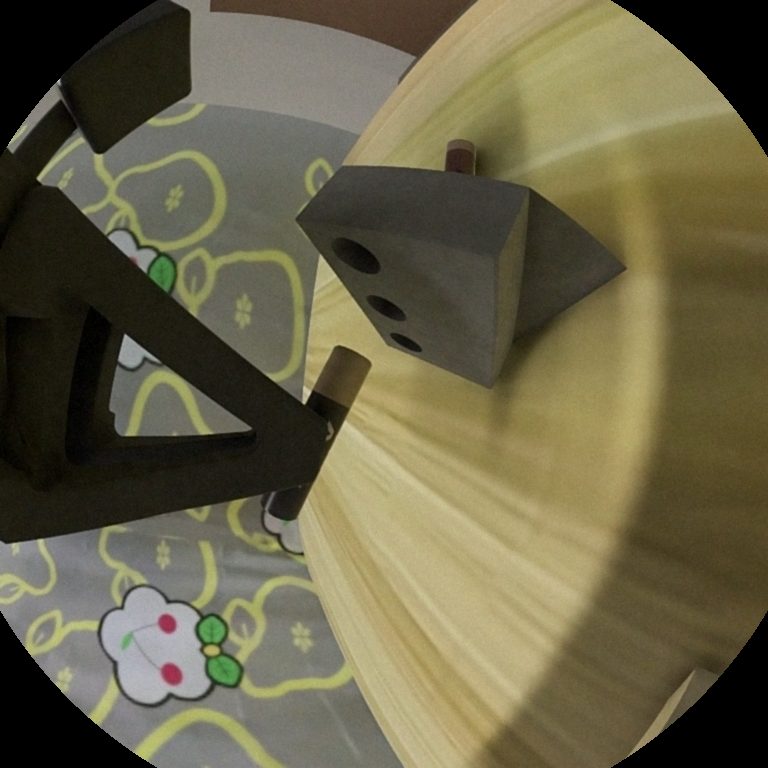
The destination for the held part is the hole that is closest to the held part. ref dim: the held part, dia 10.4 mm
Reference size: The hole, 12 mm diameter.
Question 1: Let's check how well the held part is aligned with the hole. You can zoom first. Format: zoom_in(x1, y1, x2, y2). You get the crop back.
zoom_in(280, 270, 460, 450)
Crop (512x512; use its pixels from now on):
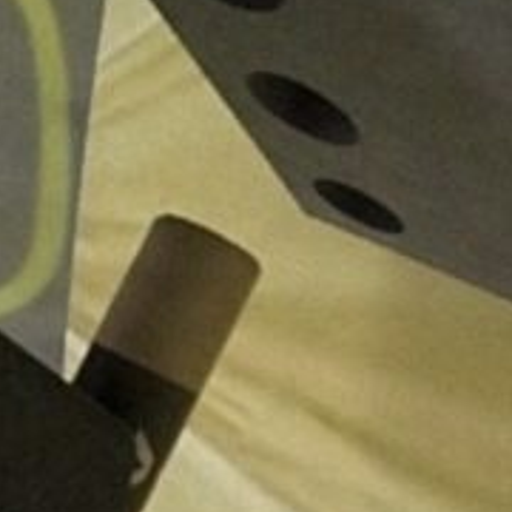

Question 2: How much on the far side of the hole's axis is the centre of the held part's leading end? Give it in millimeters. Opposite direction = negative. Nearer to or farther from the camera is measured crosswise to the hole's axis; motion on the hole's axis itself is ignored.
-3.0

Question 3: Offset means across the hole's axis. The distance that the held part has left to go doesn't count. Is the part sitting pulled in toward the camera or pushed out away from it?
Pulled in toward the camera, 3.0 mm.

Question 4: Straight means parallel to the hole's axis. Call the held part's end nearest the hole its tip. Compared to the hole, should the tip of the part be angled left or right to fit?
Right.

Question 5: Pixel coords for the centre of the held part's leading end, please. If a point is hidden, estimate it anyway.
(211, 240)

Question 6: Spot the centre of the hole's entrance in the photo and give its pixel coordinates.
(302, 109)

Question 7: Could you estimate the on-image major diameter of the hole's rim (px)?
130

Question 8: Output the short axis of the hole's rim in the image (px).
44

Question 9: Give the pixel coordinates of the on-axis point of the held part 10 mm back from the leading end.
(158, 344)

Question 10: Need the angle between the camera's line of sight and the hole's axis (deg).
70

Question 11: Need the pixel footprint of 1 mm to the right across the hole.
10.8

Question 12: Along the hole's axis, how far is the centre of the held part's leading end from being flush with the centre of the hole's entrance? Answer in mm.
15.3 mm

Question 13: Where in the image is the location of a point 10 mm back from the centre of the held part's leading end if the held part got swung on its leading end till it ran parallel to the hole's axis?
(153, 342)

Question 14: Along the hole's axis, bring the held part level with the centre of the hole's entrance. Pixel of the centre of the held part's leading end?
(297, 94)
